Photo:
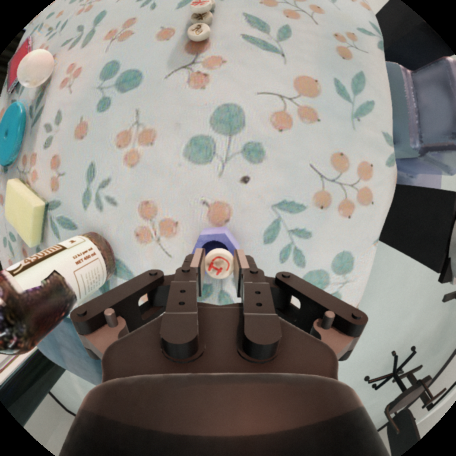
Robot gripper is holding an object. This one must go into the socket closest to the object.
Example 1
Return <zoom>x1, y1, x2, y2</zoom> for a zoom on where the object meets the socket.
<zoom>160, 210, 260, 310</zoom>
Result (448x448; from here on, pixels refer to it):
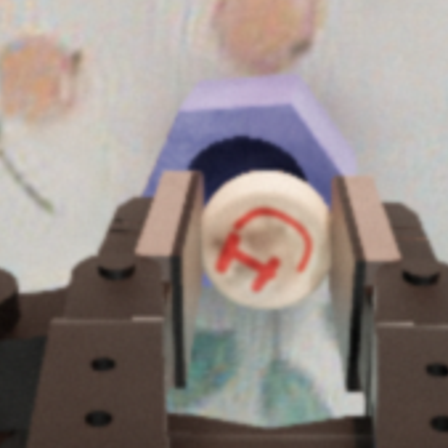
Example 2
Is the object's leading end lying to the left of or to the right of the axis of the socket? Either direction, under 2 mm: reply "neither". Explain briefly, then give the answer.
Leading end at (266, 229), socket at (245, 199)
Gap along the axis ≈ 12.5 mm
Pushed straight in, it lands at (272, 203)
Its miss has a component of 27.7 px to the right
Scale that way ≈ 5.13 px/mm
Offset = 27.7 / 5.13 = 5.4 mm
Answer: Right
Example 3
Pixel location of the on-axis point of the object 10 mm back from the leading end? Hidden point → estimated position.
(266, 252)
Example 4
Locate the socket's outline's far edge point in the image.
(230, 256)
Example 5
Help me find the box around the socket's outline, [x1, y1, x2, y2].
[181, 137, 310, 258]
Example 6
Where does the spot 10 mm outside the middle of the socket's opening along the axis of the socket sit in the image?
(239, 219)
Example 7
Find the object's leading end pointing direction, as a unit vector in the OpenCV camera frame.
[-0.03, -0.24, 0.97]
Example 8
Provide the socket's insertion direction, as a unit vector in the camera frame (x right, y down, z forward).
[0.05, -0.24, 0.97]
